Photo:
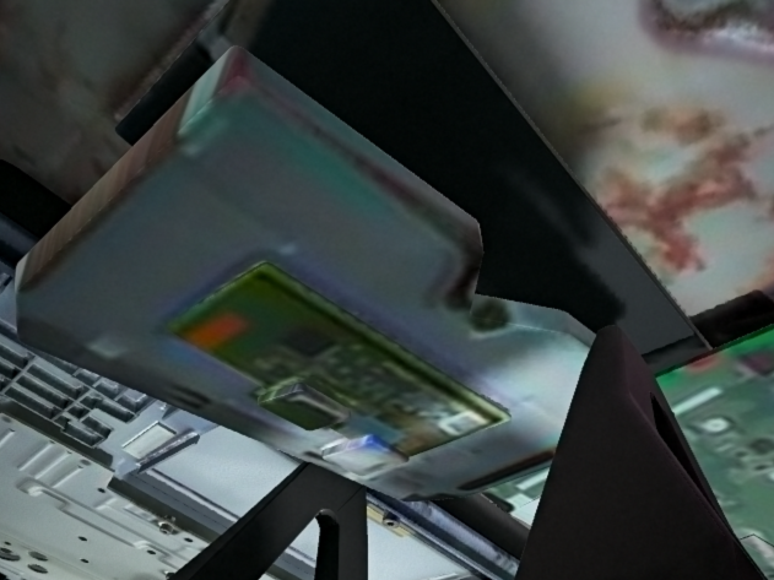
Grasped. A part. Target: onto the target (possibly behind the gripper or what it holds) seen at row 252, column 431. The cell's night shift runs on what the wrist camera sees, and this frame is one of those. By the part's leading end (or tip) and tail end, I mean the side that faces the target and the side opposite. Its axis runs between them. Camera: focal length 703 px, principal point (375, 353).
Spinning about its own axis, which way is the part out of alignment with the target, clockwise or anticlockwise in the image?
It's out clockwise.
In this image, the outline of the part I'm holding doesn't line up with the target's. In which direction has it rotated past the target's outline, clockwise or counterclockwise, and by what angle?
Clockwise, 2°.
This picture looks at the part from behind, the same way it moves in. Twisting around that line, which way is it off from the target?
Clockwise.
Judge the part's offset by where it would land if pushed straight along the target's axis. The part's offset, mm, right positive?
-5.9 mm
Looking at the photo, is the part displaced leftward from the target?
Yes
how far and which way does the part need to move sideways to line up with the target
5.9 mm right
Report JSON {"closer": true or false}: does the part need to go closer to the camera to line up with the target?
{"closer": true}
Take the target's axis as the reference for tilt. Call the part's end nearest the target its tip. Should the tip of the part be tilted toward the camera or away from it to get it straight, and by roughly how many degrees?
Away from the camera, 5°
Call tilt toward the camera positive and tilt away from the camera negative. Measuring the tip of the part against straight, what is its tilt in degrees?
+5°
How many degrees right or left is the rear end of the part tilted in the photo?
14° right.
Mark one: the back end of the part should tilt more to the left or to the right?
left
